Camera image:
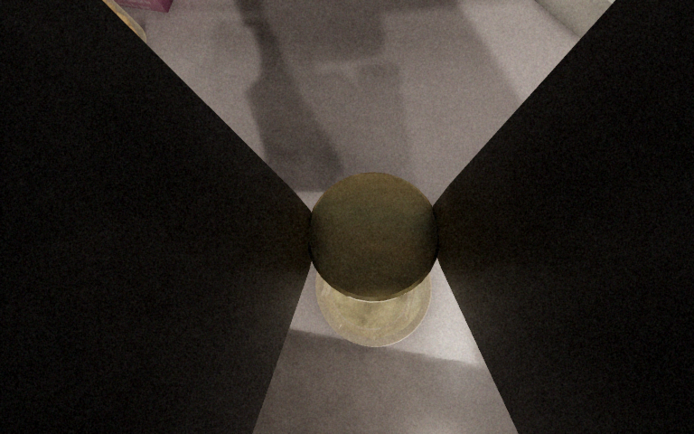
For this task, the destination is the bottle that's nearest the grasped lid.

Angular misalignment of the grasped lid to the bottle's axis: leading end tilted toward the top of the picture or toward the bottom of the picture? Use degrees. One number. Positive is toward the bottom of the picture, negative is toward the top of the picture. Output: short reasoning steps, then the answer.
Leading end at (372, 239)
10 mm back along its center line: (372, 230)
If it were straight, that would be at (370, 236)
The difference has a component of 5.6 px toward the top of the picture
At about 3.64 px/mm, that's 5.6 / 3.64 = 1.5 mm
Its tail end leans asin(1.5 / 10) = 9° that way, so its leading end points toward the bottom of the picture
Answer: 9
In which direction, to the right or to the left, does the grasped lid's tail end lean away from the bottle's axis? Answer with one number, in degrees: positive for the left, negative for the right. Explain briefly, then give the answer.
Leading end at (372, 239)
10 mm back along its center line: (372, 230)
If it were straight, that would be at (370, 236)
The difference has a component of 2.1 px to the right
At about 3.66 px/mm, that's 2.1 / 3.66 = 0.6 mm
Its tail end leans asin(0.6 / 10) = 3° that way, so its leading end points to the left
Answer: -3
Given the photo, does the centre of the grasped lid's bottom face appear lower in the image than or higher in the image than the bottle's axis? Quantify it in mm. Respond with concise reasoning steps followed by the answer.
Leading end at (372, 239), bottle at (368, 289)
Gap along the axis ≈ 8.4 mm
Pushed straight on, it lands at (373, 242)
Its miss has a component of 47.7 px toward the top of the picture
Scale that way ≈ 3.06 px/mm
Offset = 47.7 / 3.06 = 15.6 mm
Answer: 15.6 mm higher
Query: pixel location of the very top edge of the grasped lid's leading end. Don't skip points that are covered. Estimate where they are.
(371, 184)
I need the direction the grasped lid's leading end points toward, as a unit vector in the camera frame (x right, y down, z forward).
[0.08, 0.32, 0.94]
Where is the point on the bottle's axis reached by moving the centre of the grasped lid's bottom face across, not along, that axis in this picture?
(366, 292)
